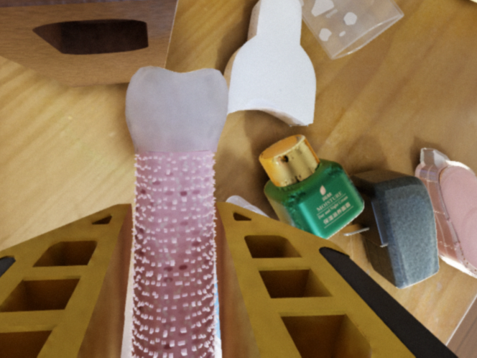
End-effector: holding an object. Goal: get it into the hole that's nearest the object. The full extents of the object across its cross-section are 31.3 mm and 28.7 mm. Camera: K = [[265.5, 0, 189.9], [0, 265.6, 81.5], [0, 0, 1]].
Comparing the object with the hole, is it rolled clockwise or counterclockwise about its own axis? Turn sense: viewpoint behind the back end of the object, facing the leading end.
clockwise

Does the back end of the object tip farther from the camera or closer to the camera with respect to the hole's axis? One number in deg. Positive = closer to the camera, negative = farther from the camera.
-1.3

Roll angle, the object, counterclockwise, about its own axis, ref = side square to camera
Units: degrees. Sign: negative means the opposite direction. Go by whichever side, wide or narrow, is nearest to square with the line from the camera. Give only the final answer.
-7.6

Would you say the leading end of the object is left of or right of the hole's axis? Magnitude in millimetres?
right, 21.8 mm

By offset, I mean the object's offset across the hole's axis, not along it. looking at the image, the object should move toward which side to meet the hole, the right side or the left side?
the left side

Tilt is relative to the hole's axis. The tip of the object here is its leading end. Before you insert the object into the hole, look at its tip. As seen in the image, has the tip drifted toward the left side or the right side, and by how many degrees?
The right side, 6.8 degrees

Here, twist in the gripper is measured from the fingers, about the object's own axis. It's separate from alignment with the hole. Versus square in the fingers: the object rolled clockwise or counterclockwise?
clockwise
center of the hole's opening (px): (99, 39)
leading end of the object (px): (174, 74)
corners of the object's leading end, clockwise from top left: (137, 63), (223, 67), (198, 82), (137, 80)
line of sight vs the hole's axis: 71.9°
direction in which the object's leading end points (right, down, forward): [0.00, -0.99, 0.13]
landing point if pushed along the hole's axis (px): (169, 36)
